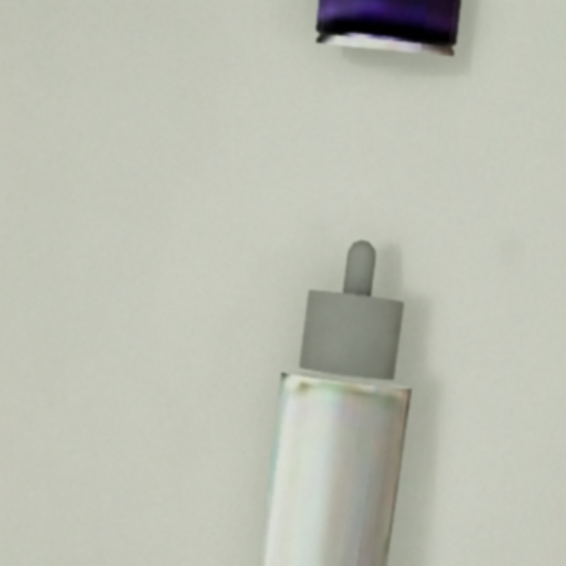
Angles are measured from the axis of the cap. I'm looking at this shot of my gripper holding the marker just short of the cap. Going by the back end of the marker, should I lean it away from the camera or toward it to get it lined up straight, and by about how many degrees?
Away from the camera, 15°
